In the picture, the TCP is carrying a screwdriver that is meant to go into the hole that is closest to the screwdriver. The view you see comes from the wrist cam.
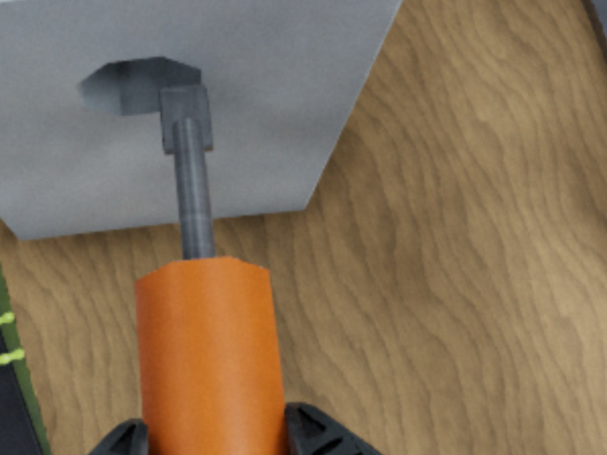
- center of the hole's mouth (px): (140, 88)
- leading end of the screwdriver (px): (182, 86)
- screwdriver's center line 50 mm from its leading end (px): (210, 377)
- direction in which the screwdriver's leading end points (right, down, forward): [-0.07, -0.94, 0.32]
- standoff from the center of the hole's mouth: 1.7 mm
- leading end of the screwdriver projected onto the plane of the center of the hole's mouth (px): (181, 78)
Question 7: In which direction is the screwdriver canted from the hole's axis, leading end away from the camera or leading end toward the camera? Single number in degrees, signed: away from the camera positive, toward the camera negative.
+11
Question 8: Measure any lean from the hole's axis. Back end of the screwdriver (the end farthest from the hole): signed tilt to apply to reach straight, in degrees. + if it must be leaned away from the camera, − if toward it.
11°
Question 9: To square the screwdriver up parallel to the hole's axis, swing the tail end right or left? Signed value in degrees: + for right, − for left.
+1
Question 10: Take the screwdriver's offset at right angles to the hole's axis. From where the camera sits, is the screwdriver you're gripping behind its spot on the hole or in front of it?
In front
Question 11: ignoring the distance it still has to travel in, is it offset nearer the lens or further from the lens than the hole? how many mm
nearer the lens, 2.3 mm
